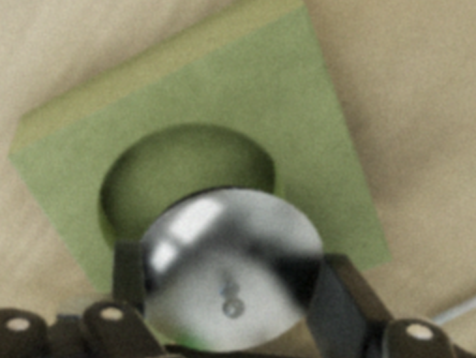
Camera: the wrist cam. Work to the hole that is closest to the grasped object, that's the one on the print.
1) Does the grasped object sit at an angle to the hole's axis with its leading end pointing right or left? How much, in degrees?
Left, 0.8 deg
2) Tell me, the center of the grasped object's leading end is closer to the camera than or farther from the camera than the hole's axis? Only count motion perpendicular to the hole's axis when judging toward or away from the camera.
Farther
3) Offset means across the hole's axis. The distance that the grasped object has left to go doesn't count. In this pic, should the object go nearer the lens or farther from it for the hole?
Nearer
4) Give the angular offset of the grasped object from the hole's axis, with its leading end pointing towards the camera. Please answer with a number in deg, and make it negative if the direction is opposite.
-2.3
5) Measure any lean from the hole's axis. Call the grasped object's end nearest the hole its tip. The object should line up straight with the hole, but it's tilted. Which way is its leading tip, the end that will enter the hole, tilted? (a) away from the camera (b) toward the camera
a
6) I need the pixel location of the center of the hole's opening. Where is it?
x=189, y=210
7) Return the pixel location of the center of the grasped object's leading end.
x=222, y=261
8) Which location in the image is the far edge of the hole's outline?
x=204, y=283
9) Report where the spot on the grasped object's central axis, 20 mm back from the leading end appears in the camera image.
x=232, y=303
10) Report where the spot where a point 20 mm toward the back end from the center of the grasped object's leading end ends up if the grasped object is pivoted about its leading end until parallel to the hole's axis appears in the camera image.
x=232, y=306
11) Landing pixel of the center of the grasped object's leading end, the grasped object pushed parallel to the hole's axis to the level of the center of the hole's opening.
x=214, y=223
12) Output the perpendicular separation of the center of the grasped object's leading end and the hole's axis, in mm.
8.8 mm
